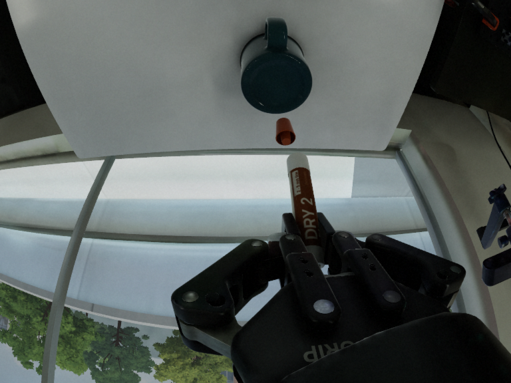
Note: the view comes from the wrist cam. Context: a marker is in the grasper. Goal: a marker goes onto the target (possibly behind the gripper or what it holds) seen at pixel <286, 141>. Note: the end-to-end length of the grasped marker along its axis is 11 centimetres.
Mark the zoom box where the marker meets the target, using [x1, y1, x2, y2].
[240, 100, 340, 200]
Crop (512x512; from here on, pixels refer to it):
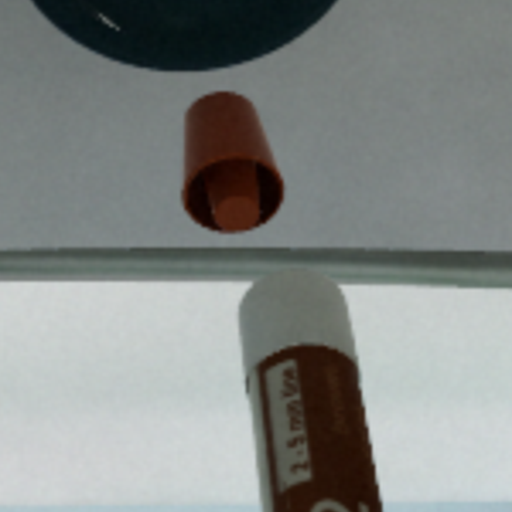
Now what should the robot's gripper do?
Shift the marker 6.4 mm left and 3.9 mm away from the camera. Then slide it straight on.
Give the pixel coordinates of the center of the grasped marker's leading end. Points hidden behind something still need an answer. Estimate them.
(291, 306)
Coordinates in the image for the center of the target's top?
(236, 214)
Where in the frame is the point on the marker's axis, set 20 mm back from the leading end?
(306, 399)
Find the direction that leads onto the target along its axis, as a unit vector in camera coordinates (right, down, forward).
[-0.02, -0.79, 0.61]
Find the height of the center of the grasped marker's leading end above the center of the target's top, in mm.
28.5
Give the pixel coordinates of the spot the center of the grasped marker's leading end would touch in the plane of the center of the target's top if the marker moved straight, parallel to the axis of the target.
(269, 192)
